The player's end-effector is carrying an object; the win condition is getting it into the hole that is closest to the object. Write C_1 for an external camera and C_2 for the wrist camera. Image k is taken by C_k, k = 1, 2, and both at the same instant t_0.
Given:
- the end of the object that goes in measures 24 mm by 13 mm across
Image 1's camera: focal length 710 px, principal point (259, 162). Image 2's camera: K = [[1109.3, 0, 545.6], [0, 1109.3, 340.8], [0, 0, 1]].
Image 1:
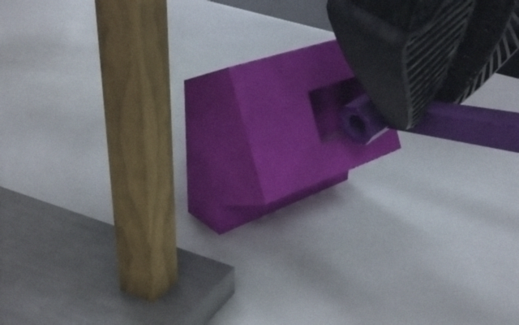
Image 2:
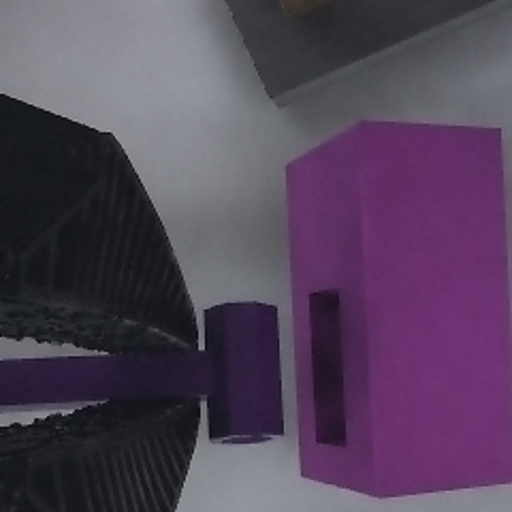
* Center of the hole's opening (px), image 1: (344, 107)
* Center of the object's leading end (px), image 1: (364, 107)
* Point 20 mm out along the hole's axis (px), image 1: (388, 99)
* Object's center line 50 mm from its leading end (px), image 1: (499, 129)
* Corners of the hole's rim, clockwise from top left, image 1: (307, 91), (367, 72), (379, 122), (321, 144)
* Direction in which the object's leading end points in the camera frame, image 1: [-0.63, -0.18, 0.75]
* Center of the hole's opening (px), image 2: (327, 367)
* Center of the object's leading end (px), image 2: (280, 372)
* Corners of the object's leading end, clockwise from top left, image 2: (277, 303), (284, 434), (283, 440), (276, 314)
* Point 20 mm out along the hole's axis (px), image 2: (218, 373)
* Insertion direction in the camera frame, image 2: [0.87, -0.04, 0.49]
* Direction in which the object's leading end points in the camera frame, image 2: [0.96, -0.04, 0.26]
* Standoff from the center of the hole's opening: 8 mm
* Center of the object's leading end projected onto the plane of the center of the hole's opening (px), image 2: (325, 369)
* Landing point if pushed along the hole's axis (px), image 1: (346, 110)
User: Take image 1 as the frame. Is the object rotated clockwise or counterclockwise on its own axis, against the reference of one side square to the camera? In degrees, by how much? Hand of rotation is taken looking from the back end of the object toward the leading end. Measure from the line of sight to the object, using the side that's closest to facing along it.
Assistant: Counterclockwise, 32 deg
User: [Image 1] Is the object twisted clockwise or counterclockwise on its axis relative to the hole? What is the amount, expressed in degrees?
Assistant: Counterclockwise, 11 deg
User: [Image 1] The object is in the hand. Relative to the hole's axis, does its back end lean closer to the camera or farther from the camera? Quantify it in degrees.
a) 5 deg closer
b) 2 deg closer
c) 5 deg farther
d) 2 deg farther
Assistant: d
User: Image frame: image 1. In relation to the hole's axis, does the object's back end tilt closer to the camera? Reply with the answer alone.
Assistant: No
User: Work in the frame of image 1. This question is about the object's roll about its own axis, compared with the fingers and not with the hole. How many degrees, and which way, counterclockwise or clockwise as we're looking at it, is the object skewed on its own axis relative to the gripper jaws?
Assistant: 11 degrees counterclockwise
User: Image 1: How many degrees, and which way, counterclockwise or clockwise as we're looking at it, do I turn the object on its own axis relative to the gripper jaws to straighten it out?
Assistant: 11 degrees clockwise
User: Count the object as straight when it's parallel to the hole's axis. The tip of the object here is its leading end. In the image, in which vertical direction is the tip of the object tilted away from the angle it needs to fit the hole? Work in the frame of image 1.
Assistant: Up
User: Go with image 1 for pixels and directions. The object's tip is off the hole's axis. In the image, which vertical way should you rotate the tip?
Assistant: Down
